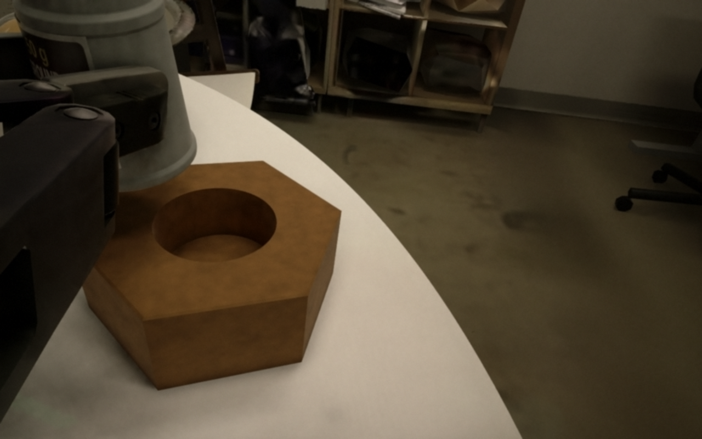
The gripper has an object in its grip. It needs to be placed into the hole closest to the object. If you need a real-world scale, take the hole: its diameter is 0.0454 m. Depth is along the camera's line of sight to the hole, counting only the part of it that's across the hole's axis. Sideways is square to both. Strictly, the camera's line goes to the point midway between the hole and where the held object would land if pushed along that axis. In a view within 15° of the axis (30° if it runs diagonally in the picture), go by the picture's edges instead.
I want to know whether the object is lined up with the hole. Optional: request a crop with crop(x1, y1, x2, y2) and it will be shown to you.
crop(0, 0, 430, 430)
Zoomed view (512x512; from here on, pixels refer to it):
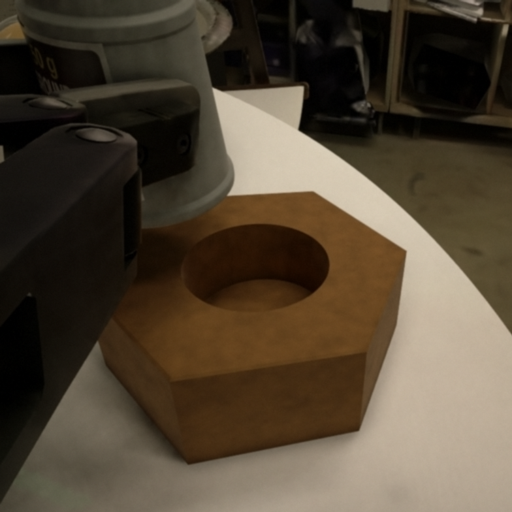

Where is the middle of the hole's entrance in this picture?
(257, 263)

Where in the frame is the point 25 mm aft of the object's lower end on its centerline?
(137, 104)

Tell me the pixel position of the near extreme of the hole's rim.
(268, 310)

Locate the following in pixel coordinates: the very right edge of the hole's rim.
(327, 255)

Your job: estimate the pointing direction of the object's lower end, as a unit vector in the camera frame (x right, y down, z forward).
[-0.11, 0.74, 0.67]

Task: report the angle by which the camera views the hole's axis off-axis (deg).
52 deg

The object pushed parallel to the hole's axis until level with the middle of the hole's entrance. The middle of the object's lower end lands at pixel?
(169, 247)

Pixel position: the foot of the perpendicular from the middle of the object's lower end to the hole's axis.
(253, 200)

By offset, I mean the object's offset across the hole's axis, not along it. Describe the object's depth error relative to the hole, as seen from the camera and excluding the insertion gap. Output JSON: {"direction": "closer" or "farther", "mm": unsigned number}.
{"direction": "farther", "mm": 14}

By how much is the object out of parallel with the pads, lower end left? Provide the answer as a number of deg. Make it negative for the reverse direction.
-2

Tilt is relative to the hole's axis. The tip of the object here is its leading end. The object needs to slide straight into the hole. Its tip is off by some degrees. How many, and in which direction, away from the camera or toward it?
4 degrees, away from the camera.

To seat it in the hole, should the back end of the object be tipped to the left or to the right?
right

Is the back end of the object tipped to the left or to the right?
left
